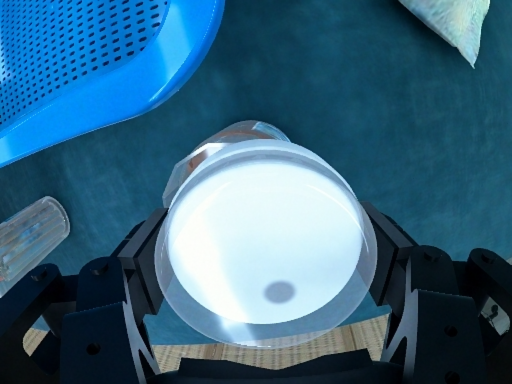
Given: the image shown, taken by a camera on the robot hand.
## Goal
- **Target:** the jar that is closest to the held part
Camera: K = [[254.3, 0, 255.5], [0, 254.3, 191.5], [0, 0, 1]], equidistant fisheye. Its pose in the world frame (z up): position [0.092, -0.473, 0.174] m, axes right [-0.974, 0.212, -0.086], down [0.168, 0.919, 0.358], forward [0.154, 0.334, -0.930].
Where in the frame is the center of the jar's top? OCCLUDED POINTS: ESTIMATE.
[232, 216]
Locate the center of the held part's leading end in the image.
[263, 228]
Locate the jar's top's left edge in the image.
[162, 198]
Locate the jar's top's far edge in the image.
[220, 273]
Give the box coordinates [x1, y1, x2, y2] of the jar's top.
[162, 142, 308, 275]
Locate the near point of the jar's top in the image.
[248, 142]
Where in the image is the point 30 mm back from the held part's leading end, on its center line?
[267, 277]
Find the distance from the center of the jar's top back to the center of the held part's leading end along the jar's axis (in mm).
5.0 mm
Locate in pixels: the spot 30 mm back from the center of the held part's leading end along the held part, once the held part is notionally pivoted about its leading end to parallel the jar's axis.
[257, 278]
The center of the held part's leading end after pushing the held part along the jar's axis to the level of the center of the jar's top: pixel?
[264, 222]
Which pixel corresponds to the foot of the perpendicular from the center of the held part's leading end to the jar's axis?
[230, 222]
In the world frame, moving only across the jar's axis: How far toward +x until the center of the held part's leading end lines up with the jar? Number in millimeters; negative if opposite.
12.3
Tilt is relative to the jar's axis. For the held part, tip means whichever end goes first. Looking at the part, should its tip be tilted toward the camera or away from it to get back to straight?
toward
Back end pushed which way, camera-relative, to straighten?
Away from the camera.
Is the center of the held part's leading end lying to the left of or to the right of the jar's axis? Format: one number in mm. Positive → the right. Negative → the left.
13.1
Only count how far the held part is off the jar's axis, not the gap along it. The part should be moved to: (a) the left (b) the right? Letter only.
a
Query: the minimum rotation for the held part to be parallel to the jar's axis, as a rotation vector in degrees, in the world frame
[0, 5, 0]
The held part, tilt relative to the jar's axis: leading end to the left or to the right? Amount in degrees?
Left, 5°
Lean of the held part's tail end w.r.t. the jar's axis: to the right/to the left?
Right
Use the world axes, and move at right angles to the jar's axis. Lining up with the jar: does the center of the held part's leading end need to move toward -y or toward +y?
-y
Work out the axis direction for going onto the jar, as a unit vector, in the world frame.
[0.00, 0.00, -1.00]
